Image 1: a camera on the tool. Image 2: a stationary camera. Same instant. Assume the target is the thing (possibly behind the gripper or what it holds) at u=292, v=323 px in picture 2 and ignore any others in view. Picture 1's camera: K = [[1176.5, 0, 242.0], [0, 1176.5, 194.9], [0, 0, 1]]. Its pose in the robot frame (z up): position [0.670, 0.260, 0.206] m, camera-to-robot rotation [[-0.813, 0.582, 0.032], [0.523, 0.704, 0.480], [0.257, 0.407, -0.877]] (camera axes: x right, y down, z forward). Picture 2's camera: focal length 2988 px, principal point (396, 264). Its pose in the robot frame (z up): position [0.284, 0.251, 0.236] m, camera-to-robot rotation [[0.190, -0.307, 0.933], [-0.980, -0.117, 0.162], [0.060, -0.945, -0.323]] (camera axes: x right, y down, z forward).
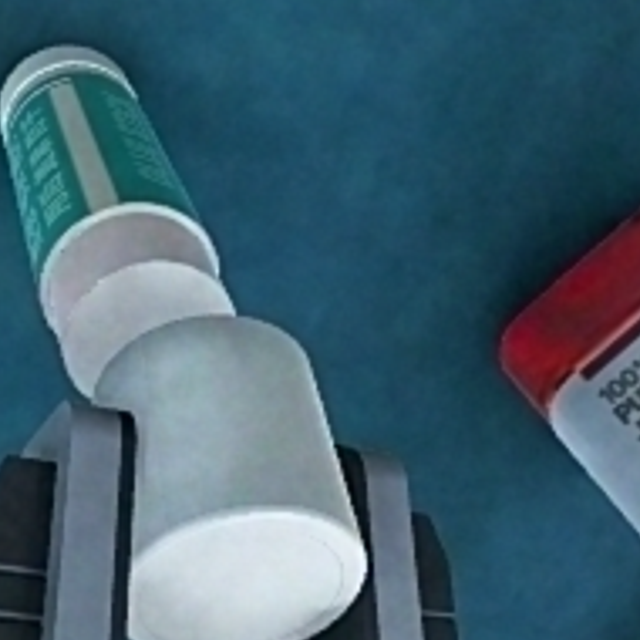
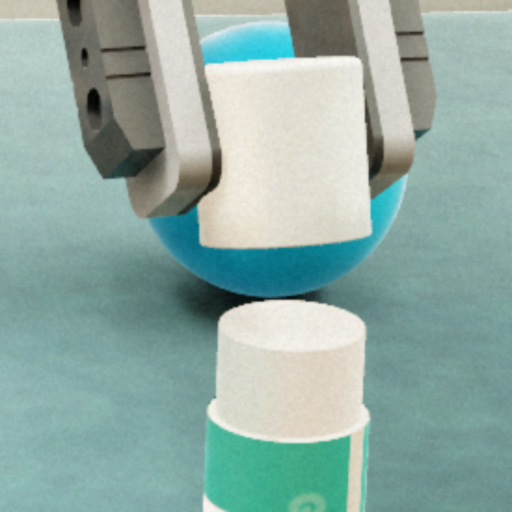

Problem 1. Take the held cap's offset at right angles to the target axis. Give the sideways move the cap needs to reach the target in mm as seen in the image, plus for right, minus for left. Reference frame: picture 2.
+1.6 mm

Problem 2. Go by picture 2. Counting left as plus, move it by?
-1.6 mm
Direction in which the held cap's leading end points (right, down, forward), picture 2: [0.06, 0.99, 0.10]
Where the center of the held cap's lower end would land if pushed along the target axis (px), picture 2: (281, 330)

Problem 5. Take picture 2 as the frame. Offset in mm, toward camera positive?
3.0 mm

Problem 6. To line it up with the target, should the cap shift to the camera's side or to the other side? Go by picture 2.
the other side
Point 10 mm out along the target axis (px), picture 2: (295, 260)
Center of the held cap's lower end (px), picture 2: (286, 239)
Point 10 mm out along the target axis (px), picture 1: (167, 384)
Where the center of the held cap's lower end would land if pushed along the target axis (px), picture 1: (177, 329)
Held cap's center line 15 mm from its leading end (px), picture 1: (224, 501)
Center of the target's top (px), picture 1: (151, 340)

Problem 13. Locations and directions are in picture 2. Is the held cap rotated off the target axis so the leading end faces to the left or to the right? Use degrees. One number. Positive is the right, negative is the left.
6

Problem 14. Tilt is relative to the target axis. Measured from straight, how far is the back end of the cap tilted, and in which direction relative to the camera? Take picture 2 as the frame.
13°, away from the camera

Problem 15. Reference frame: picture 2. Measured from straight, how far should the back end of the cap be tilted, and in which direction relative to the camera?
13°, toward the camera
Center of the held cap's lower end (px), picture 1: (203, 393)
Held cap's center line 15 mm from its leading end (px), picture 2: (279, 137)

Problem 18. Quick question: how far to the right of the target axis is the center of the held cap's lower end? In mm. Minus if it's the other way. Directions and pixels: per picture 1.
3.4

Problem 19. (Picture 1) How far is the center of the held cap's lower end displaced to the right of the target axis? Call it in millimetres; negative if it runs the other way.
3.4

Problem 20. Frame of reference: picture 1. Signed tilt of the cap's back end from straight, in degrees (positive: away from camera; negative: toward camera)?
+12°

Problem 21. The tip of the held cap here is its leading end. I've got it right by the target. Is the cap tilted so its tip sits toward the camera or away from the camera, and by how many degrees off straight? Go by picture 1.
Tip toward the camera, 12°
